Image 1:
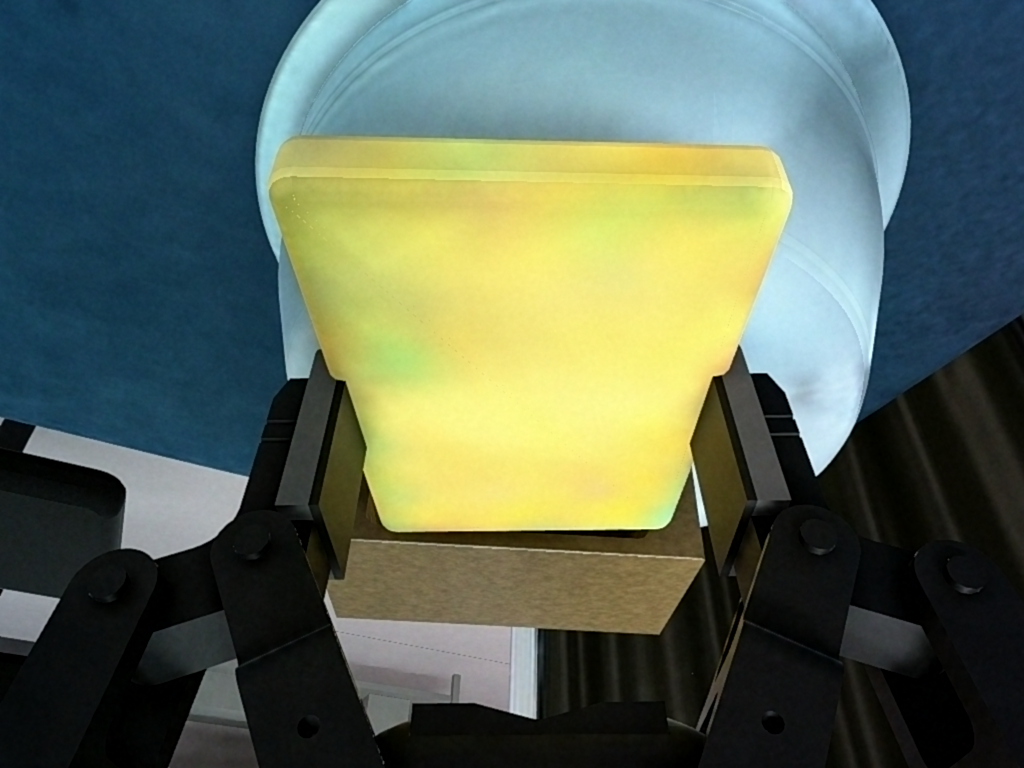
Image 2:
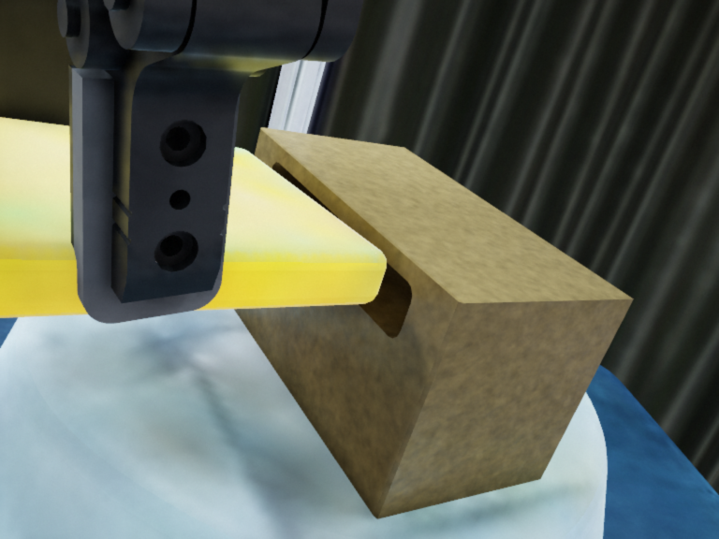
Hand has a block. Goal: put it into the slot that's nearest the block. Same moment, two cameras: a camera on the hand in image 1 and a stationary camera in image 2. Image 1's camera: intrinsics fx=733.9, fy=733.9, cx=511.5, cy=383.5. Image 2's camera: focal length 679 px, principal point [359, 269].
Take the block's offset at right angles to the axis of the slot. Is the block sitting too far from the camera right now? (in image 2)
Yes
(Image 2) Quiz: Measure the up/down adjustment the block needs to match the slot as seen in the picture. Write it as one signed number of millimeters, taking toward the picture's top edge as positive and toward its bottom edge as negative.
-5 mm
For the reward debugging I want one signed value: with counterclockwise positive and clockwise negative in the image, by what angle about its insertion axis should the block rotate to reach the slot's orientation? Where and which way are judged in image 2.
-2°
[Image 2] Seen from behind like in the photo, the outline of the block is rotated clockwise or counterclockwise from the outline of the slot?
counterclockwise
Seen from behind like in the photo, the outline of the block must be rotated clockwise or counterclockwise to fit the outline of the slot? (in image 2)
clockwise
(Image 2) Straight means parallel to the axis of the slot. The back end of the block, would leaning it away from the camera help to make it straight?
Yes
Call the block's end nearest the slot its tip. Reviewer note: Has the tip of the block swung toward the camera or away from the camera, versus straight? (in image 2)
The tip has swung 4° away from the camera.
